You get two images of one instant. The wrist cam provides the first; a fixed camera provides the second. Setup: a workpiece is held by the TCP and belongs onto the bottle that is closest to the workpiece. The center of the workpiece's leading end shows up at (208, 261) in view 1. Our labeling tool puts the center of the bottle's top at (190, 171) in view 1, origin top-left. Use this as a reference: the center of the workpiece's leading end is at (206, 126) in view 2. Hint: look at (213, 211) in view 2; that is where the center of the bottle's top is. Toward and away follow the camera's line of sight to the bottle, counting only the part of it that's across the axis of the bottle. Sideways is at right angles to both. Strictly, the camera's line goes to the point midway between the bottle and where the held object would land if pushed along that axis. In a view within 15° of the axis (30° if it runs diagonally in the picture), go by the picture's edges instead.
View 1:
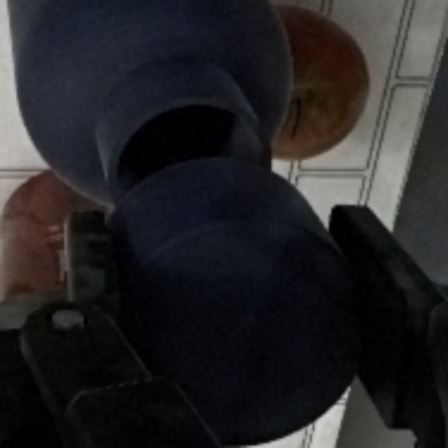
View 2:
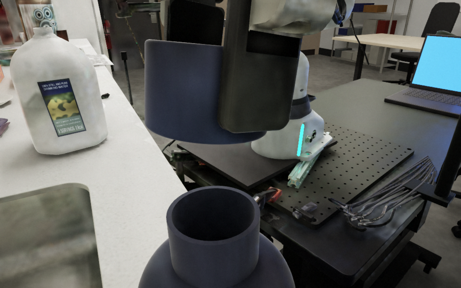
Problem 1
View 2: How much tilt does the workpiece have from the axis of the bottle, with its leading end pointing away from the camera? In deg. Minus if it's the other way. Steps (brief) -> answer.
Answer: If it were straight, the workpiece would be seen about 68° from end-on
It's seen about 75° from end-on
Its rear end leans 75 - 68 = 7° away from the camera, so its leading end points towards the camera
Answer: -7

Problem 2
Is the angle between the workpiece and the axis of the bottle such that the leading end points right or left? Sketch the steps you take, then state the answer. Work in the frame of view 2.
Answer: Leading end at (206, 126)
20 mm back along its center line: (210, 68)
If it were straight, that would be at (204, 69)
The difference has a component of 6.6 px right
At about 3.06 px/mm, that's 6.6 / 3.06 = 2.2 mm
Its rear end leans asin(2.2 / 20) = 6° that way, so its leading end points left
Answer: Left

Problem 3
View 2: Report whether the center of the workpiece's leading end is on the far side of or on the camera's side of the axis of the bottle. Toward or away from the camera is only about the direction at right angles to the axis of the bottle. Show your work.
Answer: View 2: leading end at (206, 126), bottle at (213, 211)
View 1: leading end at (208, 261), bottle at (190, 171)
Let g be the gap along the axis, d the offset away from view 2's camera, and s the offset to the right in view 2
s ≈ -1.0 mm
In view 2 it looks 29.2 mm out along the axis: 0.79 g + 0.61 d = 29.2
In view 1 it looks 16.8 mm out along the axis: 0.54 g - 0.63 d - 0.56 s = 16.8
Solving: g = 34.2 mm, d = 3.6 mm
Answer: Far side
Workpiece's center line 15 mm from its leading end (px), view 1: (223, 301)
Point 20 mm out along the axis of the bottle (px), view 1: (210, 221)
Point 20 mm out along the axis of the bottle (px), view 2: (211, 166)
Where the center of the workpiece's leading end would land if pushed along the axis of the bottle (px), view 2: (210, 205)
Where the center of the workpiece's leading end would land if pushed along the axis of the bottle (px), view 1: (173, 169)

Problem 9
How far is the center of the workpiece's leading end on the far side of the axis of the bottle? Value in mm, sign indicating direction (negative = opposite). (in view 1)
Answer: -1.9
